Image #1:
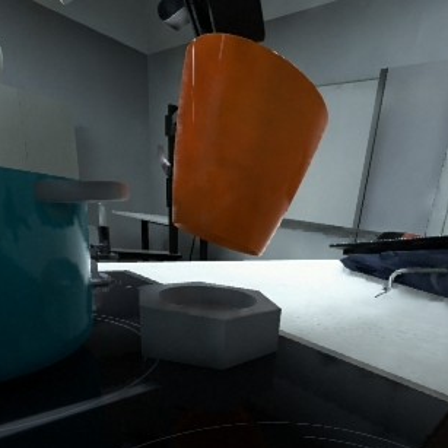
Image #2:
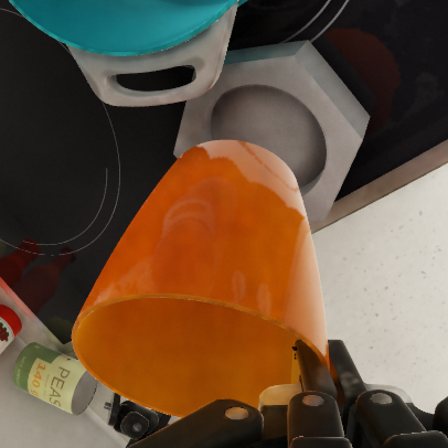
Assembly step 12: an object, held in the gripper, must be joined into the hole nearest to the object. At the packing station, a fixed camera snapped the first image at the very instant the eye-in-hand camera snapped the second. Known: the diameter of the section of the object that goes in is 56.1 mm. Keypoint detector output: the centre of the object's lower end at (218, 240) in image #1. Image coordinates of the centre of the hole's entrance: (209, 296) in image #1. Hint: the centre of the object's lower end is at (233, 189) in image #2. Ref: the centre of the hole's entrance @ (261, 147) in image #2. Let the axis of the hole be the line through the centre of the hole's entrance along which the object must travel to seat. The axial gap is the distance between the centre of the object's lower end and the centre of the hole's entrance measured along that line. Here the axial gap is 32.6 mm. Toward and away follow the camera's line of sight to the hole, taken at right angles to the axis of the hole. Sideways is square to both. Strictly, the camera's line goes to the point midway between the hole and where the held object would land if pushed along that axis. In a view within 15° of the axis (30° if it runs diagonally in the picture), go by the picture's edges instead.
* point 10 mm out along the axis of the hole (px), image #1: (210, 279)
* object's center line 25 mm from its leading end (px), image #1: (230, 196)
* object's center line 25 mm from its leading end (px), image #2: (224, 237)
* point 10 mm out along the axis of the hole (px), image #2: (254, 157)
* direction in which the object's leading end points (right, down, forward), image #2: [0.17, -0.72, 0.67]
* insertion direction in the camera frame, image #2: [0.37, -0.52, 0.77]
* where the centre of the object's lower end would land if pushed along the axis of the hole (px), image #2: (258, 154)
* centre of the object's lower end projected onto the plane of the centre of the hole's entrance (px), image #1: (215, 297)
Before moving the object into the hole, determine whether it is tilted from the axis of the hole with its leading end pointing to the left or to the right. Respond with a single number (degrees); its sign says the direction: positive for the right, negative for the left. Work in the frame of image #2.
-16
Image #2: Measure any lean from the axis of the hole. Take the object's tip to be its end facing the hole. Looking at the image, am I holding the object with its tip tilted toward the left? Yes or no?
Yes
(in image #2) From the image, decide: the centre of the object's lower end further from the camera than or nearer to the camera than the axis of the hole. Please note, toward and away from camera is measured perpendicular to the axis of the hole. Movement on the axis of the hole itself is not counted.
further
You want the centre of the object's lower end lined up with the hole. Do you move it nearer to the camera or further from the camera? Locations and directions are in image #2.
nearer
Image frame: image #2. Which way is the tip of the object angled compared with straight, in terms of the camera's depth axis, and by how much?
Toward the camera, 6°
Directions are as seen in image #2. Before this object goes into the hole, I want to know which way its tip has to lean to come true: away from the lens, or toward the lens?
Away from the lens
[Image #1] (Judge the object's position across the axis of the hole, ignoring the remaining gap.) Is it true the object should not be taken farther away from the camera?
No
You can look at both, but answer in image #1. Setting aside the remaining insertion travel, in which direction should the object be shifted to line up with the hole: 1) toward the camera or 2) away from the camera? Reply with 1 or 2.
2
